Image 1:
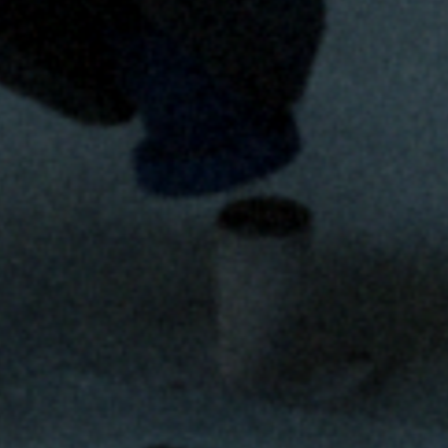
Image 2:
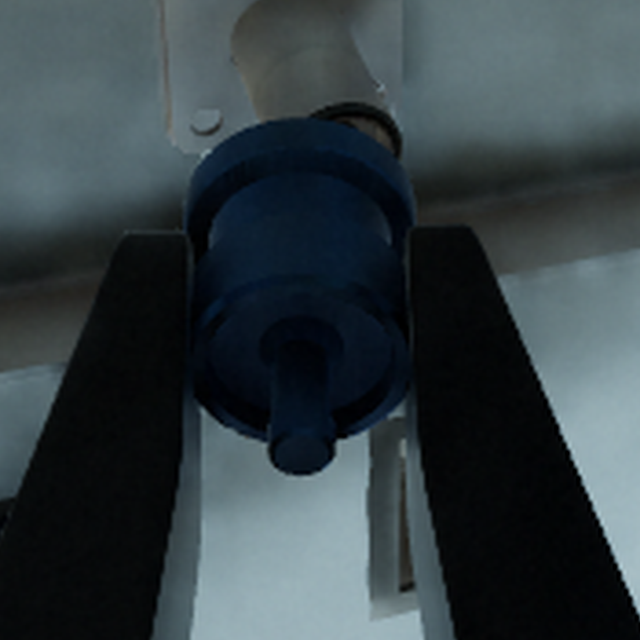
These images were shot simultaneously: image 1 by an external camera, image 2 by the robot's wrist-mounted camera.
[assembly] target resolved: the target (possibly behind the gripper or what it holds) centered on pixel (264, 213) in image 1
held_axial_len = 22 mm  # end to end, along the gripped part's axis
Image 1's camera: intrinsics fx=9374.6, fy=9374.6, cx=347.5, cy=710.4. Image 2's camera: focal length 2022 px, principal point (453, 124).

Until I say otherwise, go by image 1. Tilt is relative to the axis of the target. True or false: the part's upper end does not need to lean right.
false
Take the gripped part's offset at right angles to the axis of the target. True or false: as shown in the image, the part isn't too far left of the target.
False
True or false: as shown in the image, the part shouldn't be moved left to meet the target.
True
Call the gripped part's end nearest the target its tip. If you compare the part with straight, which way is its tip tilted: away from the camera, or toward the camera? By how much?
Toward the camera, 6 degrees
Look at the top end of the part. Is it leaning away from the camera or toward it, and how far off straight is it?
Away from the camera, 6 degrees
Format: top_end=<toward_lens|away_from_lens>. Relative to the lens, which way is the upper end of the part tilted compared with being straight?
top_end=away_from_lens
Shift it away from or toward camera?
Toward
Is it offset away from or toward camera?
Away
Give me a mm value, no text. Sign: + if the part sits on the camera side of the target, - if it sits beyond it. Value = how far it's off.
-1.4
